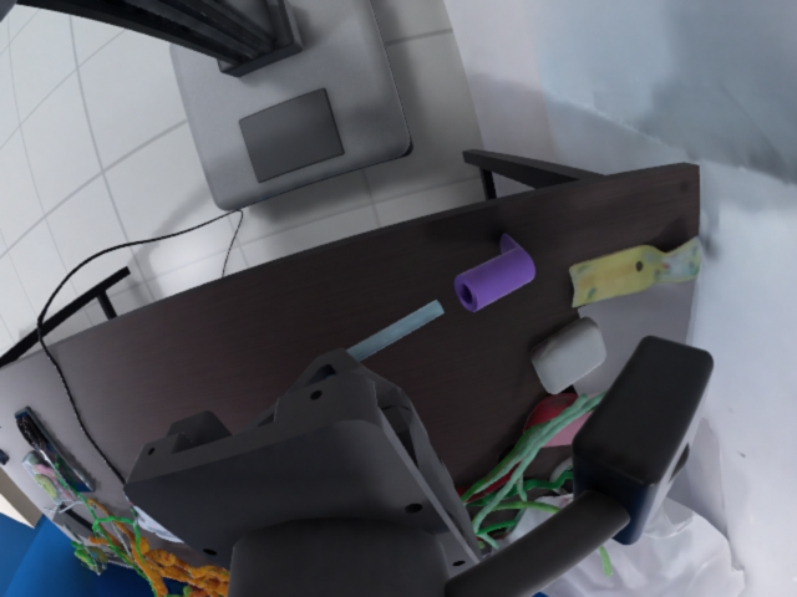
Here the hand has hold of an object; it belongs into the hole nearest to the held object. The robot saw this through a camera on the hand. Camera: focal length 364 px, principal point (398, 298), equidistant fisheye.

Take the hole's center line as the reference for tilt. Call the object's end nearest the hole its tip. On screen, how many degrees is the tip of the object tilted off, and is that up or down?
3°, up

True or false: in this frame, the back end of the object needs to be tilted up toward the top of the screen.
True

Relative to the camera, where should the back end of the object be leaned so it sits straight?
Toward the camera

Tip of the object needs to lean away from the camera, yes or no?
Yes
